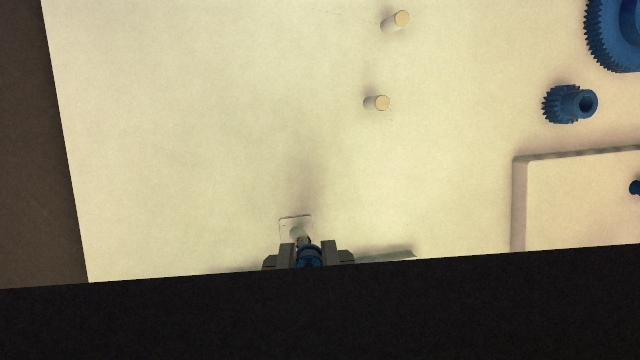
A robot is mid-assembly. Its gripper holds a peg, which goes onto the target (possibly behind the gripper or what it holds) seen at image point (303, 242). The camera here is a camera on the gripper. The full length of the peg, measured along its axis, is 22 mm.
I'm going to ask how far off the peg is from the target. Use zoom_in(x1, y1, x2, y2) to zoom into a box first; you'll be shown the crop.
zoom_in(260, 200, 360, 300)
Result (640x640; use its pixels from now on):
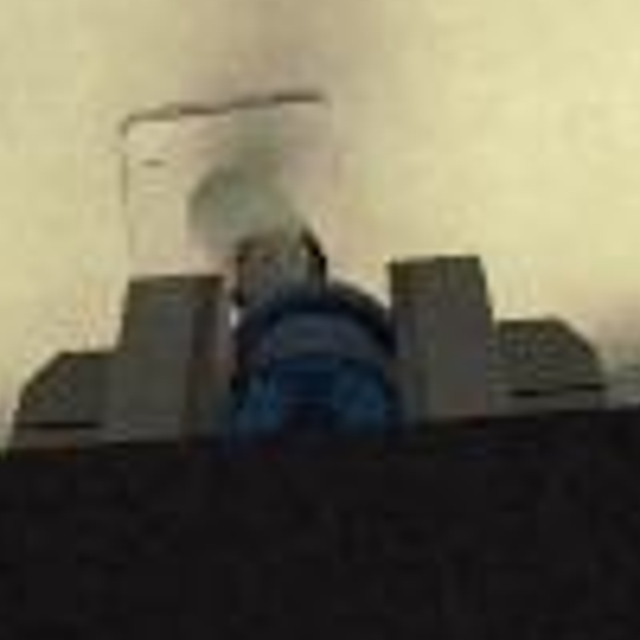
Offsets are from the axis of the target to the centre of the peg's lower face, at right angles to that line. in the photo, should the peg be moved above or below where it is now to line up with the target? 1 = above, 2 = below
1
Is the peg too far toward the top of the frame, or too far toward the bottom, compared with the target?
Too far toward the bottom
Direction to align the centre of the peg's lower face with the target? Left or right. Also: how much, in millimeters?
Left, 2 mm
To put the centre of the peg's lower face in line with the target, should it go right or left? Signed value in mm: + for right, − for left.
-2
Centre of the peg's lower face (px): (316, 363)
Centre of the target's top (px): (277, 273)
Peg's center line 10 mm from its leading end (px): (315, 415)
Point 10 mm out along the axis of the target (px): (305, 316)
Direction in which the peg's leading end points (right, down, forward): [-0.02, -0.19, 0.98]
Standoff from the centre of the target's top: 3 mm
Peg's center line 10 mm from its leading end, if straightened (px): (347, 411)
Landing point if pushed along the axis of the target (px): (307, 349)
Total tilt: 13.0 degrees
